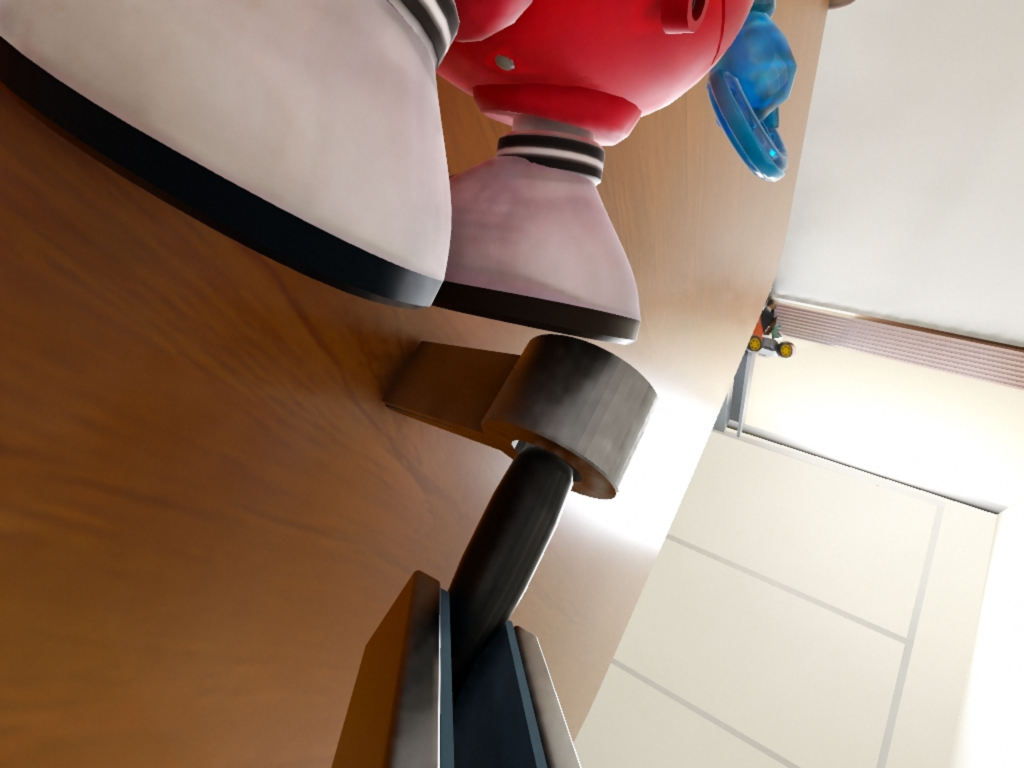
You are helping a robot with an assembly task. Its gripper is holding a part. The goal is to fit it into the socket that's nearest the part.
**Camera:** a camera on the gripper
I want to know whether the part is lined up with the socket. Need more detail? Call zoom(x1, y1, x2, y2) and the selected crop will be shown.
zoom(250, 310, 690, 750)
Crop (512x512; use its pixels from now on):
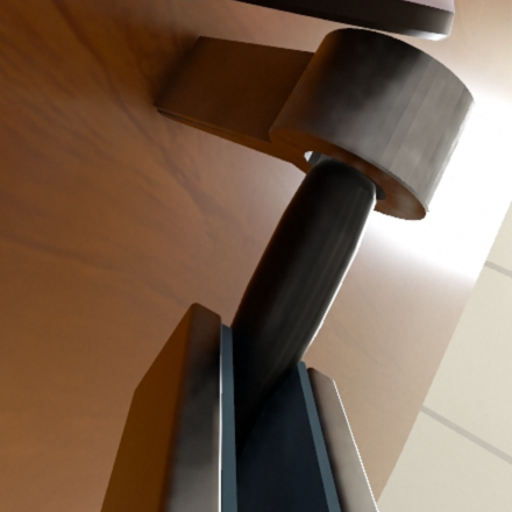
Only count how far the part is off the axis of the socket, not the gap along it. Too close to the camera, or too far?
Too close.
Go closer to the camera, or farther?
Farther.
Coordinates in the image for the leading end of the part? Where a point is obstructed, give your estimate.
(350, 169)
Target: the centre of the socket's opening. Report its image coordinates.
(344, 176)
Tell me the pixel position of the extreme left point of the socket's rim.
(304, 154)
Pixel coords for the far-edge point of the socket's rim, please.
(340, 185)
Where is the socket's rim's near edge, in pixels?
(350, 165)
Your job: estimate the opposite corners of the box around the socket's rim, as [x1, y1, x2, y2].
[305, 151, 386, 200]
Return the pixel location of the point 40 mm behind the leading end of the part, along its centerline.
(253, 367)
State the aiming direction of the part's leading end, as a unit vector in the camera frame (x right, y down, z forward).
[0.45, -0.83, 0.32]
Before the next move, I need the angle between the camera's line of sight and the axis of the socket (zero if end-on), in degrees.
76 deg
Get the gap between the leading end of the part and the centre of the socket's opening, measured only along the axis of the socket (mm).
2 mm
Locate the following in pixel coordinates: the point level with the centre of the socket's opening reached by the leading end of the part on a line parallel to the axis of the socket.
(354, 162)
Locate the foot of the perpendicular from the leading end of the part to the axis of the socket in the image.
(341, 182)
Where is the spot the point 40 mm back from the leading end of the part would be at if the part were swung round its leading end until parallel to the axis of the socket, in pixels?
(247, 364)
